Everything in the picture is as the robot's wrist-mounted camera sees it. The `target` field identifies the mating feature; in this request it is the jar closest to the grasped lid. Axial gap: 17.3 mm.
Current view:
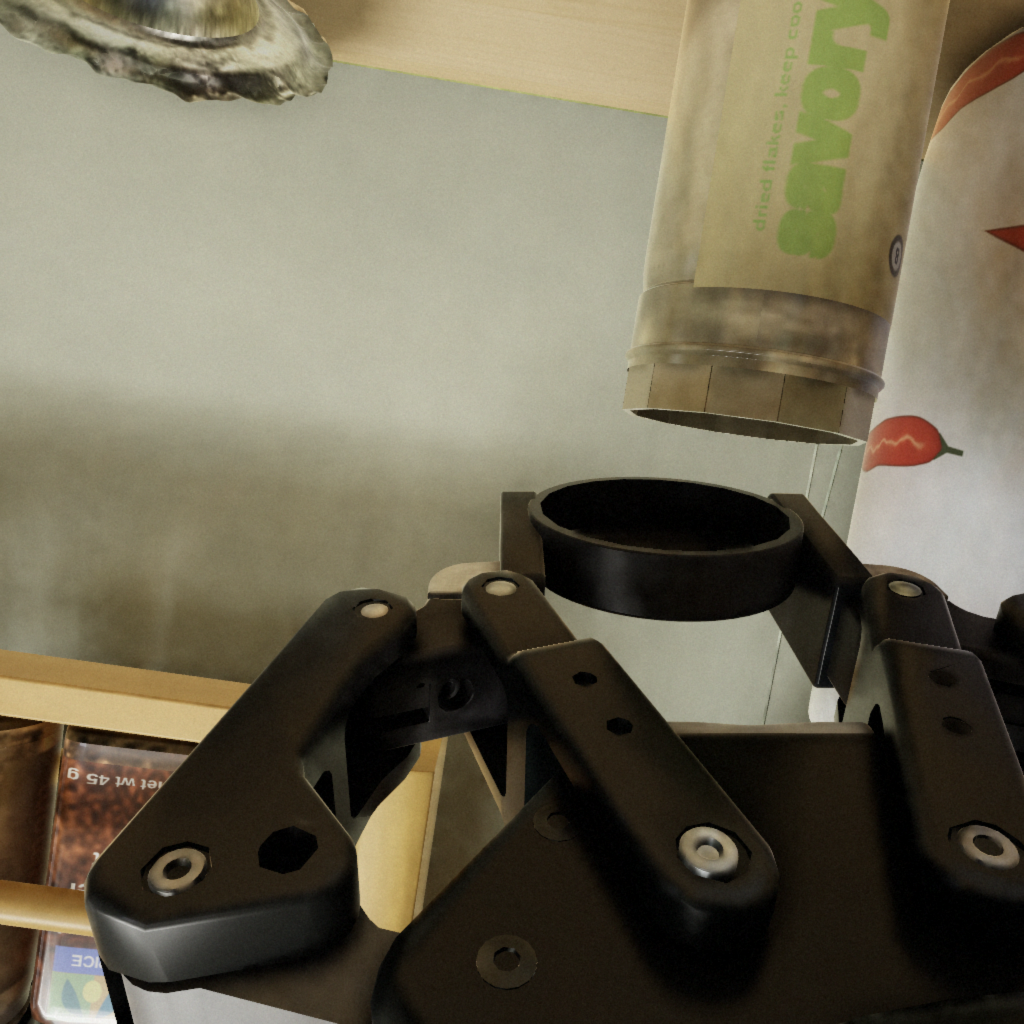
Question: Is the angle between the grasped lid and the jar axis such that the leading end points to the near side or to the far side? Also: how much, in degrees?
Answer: 15° to the near side

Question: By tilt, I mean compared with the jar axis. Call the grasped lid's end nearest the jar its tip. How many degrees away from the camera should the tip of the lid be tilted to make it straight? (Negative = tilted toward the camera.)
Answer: 15°

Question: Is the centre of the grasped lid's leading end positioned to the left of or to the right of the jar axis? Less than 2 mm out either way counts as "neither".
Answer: Left

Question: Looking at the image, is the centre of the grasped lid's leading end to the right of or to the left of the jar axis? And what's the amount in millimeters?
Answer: 11.5 mm left

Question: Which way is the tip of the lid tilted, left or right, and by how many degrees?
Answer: Left, 4 degrees

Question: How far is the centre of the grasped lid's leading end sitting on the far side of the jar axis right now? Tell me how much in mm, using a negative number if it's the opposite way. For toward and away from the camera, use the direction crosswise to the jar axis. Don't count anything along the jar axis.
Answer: -2.8

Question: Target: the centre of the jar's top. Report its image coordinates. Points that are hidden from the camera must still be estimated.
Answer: [740, 427]

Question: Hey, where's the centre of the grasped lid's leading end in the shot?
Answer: [662, 510]

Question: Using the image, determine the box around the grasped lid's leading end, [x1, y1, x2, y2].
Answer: [528, 476, 803, 555]

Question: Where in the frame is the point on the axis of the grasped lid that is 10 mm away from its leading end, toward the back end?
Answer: [658, 560]

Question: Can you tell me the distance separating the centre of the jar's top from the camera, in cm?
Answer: 16.2 cm

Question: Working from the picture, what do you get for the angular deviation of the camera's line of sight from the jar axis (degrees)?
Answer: 86

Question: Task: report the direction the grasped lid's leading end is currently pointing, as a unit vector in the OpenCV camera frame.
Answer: [0.02, -0.96, -0.29]

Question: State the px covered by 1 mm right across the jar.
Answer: 5.6

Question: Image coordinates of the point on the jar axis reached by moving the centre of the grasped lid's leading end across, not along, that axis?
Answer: [724, 519]

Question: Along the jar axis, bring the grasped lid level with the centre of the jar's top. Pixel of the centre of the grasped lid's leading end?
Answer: [677, 417]

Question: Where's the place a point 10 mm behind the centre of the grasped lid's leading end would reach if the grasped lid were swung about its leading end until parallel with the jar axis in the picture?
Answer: [653, 562]
